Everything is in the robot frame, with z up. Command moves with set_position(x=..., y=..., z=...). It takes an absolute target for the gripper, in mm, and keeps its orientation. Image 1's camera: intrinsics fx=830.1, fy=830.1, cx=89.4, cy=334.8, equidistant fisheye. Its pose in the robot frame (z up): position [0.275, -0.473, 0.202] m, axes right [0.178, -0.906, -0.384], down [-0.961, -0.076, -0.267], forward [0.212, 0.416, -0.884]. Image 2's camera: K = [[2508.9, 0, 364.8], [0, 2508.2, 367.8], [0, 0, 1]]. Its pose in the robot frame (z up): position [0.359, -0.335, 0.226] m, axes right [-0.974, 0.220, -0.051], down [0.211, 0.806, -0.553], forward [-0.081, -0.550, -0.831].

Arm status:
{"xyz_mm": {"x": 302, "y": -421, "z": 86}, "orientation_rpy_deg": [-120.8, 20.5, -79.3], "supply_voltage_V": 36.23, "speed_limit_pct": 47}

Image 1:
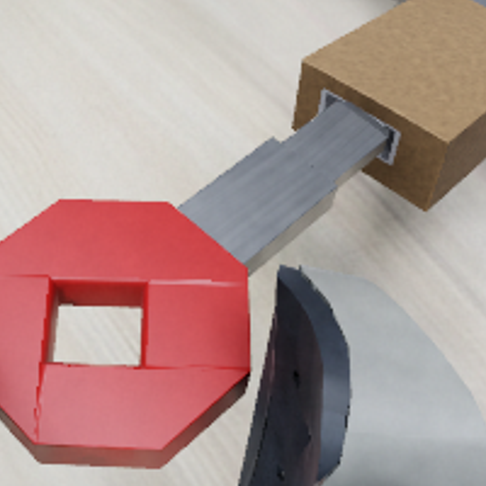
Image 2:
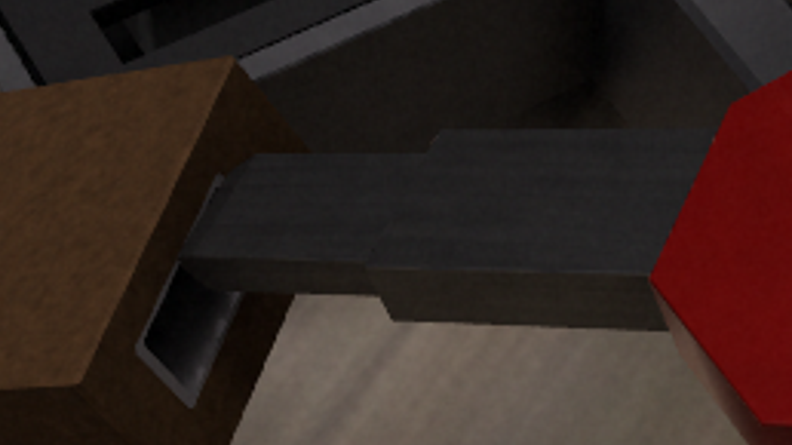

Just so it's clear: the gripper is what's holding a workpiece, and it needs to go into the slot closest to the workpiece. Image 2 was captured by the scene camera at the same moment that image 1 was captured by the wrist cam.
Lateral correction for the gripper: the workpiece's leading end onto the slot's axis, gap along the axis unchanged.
set_position(x=302, y=-417, z=82)
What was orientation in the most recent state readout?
[-120.8, 20.5, -79.3]
